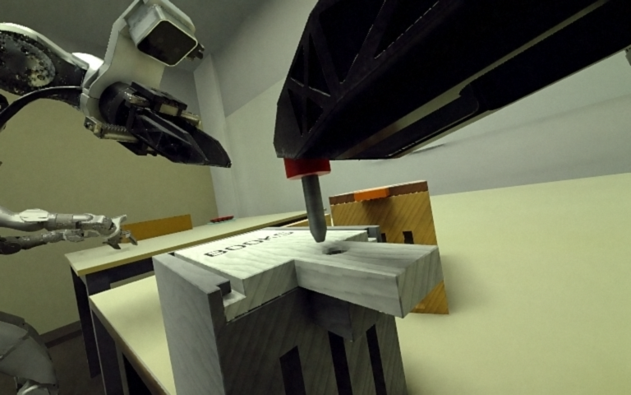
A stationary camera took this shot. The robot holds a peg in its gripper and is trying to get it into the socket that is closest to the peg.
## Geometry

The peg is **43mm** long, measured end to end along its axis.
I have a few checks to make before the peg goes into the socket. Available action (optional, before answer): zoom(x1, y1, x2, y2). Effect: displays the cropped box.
zoom(270, 150, 390, 270)
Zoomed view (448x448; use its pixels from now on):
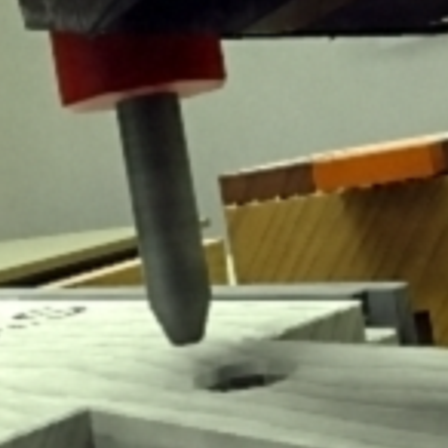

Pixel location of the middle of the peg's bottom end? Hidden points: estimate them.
(187, 343)

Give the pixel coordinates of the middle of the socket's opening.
(245, 375)

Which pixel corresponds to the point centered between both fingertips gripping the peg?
(111, 36)

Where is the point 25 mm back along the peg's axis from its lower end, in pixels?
(142, 76)

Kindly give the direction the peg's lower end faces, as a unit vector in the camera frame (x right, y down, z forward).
[0.17, 0.99, -0.02]

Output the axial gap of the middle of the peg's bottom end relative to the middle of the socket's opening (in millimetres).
2 mm

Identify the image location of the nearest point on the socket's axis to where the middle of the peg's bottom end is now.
(240, 348)

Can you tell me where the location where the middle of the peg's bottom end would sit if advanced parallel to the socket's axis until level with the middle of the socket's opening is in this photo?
(191, 368)

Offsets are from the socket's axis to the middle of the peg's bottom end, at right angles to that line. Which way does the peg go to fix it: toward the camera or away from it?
Toward the camera, 6 mm.

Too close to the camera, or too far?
Too far.

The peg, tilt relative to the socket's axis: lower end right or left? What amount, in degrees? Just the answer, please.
0 deg
